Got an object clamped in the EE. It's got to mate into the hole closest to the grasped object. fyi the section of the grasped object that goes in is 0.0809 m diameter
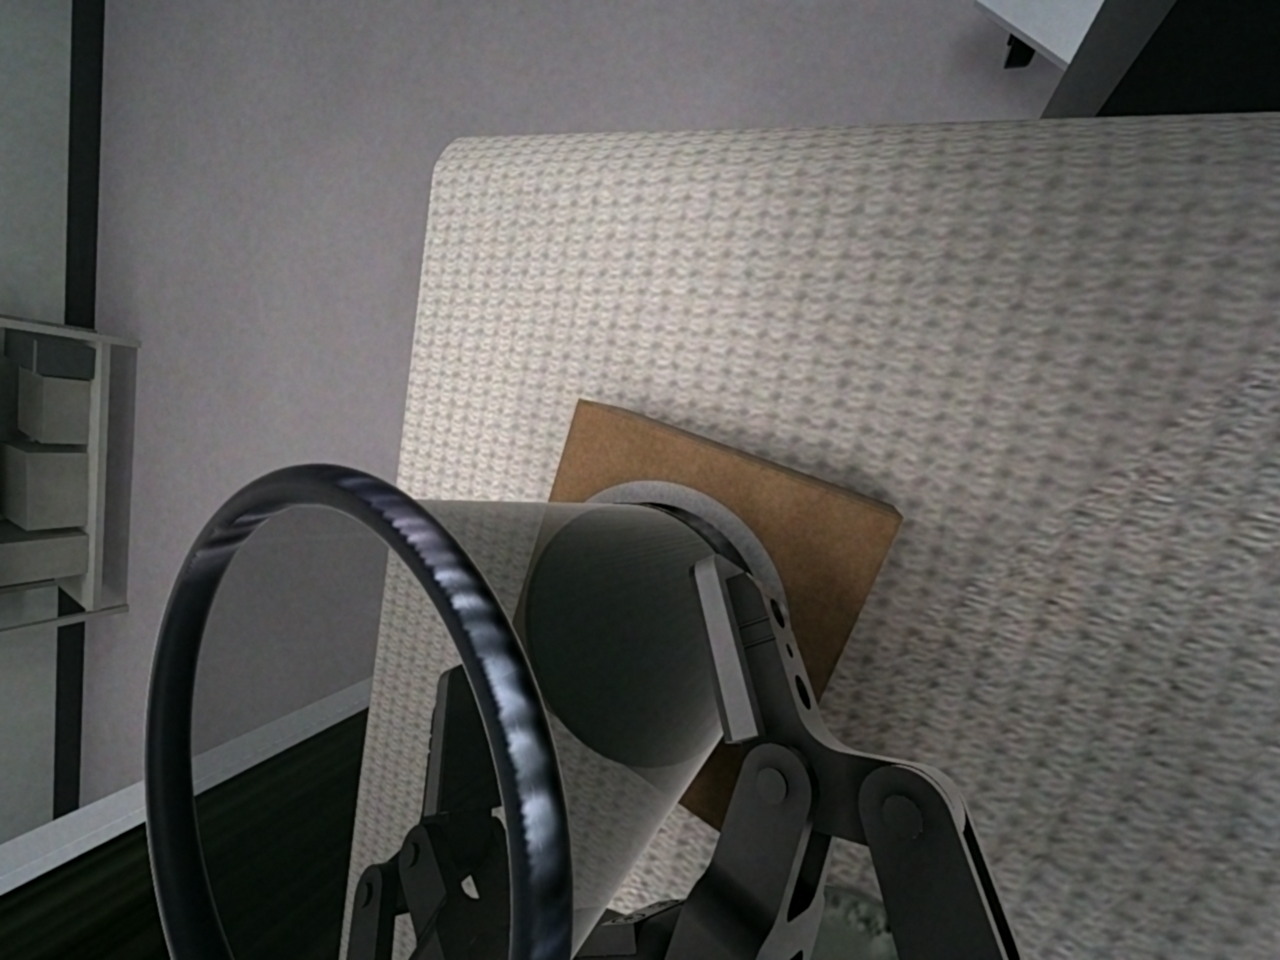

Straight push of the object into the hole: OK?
Not yet. Tilt the object's tail end 3° right and 5° down in the image, pivoting on its leading end. Move the object 3.0 mm left and 3.1 mm down in the image. Then slide it straight in.
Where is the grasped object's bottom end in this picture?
(629, 628)
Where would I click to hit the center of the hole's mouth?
(651, 613)
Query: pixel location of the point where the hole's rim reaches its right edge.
(765, 631)
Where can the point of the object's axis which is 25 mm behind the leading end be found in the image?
(585, 649)
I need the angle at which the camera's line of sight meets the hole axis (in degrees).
30
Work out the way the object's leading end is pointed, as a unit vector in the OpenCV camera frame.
[0.46, 0.05, 0.89]
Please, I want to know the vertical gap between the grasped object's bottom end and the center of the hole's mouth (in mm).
24.0
